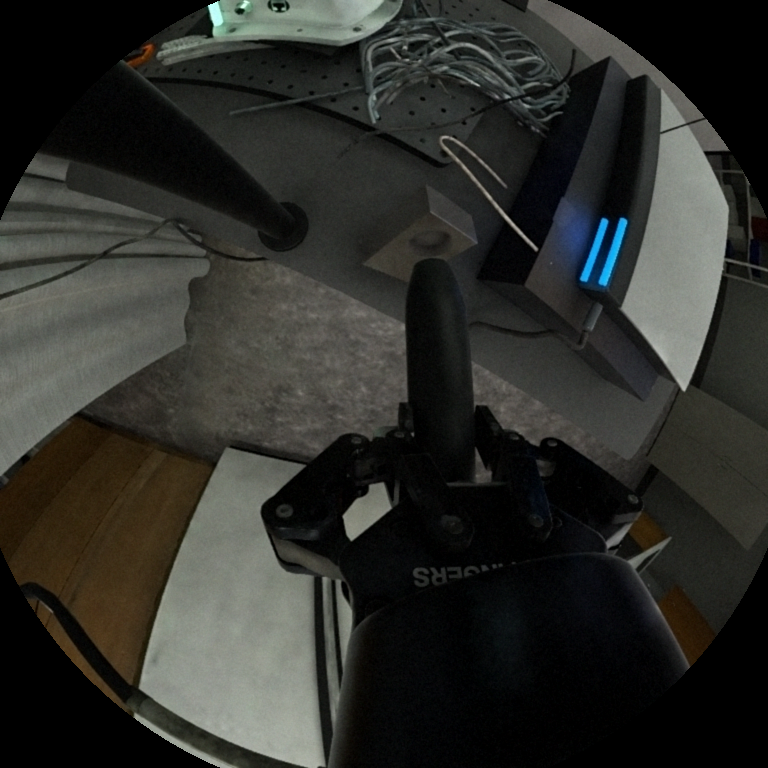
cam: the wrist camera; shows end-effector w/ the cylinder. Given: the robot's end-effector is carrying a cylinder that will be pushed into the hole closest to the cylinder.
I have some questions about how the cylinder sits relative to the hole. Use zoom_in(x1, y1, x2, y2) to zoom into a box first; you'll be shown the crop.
zoom_in(270, 140, 570, 440)
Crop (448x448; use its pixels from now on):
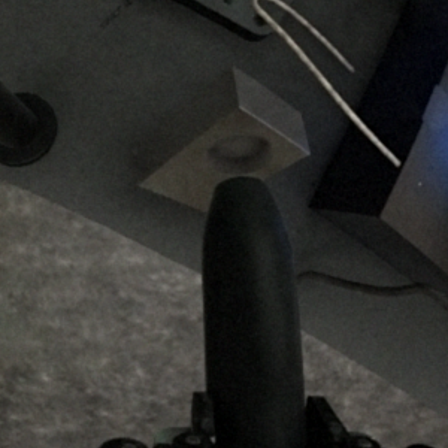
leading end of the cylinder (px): [240, 188]
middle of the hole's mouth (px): [239, 154]
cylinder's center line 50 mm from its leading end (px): [250, 295]
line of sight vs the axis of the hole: 52 degrees
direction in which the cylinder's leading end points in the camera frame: [-0.03, -0.99, 0.12]
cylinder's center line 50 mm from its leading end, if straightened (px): [250, 292]
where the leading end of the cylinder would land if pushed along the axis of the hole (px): [236, 145]

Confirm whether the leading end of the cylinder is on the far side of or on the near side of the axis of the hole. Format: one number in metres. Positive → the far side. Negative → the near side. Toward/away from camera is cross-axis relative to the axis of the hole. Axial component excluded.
-0.008

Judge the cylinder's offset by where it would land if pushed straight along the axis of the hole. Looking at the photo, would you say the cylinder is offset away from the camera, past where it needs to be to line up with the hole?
No

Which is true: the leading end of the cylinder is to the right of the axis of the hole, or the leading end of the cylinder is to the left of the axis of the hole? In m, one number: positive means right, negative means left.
-0.001

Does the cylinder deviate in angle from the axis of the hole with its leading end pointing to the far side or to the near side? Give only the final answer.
near side
